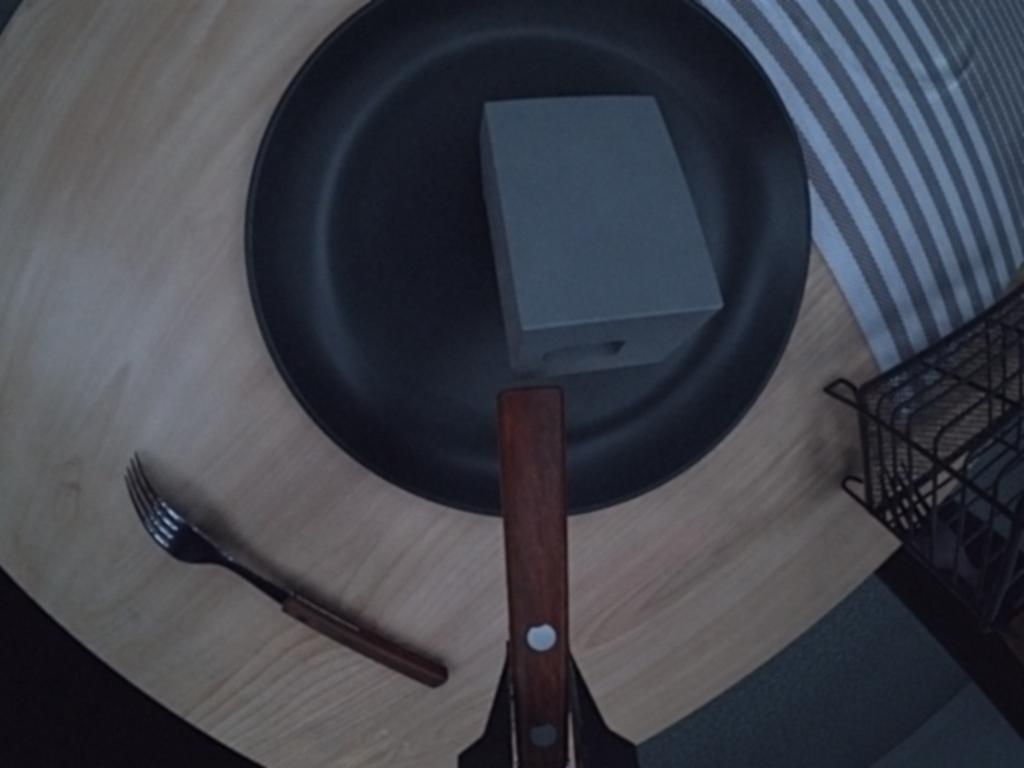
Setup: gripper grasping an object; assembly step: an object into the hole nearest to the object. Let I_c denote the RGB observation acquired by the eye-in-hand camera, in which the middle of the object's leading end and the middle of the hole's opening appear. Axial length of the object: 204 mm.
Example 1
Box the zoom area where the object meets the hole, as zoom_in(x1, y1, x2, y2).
zoom_in(360, 300, 740, 680)
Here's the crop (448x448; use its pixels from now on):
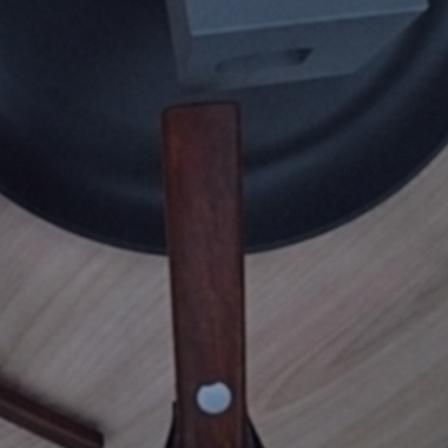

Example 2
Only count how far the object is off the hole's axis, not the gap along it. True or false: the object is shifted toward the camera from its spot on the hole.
False

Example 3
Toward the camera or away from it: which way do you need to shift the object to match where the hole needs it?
Toward

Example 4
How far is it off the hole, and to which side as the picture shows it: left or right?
14.5 mm to the left

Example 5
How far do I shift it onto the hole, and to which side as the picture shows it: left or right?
14.5 mm to the right

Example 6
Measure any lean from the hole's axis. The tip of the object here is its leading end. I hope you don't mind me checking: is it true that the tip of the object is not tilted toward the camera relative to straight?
Yes

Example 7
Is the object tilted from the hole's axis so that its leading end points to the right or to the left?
Right

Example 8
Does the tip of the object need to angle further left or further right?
Further left

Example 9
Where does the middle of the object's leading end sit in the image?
(199, 105)

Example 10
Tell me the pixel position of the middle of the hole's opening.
(262, 62)

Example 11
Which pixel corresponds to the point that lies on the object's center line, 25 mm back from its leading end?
(204, 221)

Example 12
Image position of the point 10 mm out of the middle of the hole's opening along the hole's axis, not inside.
(270, 109)

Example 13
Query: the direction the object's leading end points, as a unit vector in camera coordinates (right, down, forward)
[-0.03, -0.97, 0.23]

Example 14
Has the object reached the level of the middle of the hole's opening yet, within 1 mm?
No

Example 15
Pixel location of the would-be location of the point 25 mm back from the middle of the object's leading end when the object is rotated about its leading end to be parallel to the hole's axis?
(217, 220)

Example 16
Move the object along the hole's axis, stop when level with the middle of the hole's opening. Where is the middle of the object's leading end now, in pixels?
(196, 82)

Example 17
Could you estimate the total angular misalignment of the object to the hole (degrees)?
6.3
